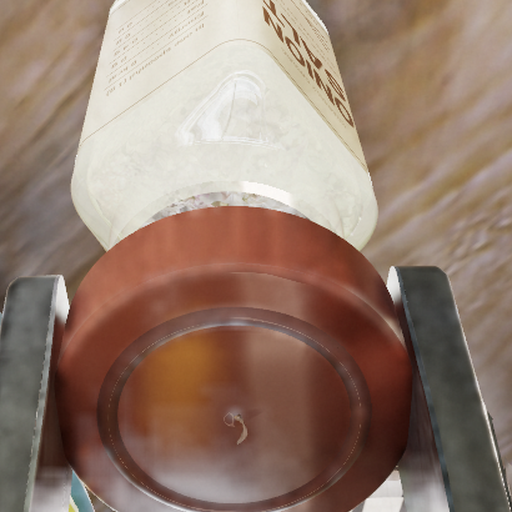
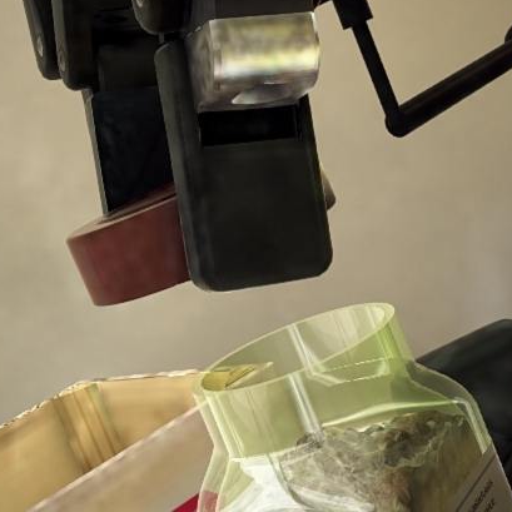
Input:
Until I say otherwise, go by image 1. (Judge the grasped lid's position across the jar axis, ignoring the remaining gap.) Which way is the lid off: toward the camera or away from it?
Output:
Toward the camera, 6.3 mm.

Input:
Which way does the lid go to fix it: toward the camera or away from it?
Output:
Away from the camera, 6.3 mm.

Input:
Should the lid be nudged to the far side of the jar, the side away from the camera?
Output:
Yes
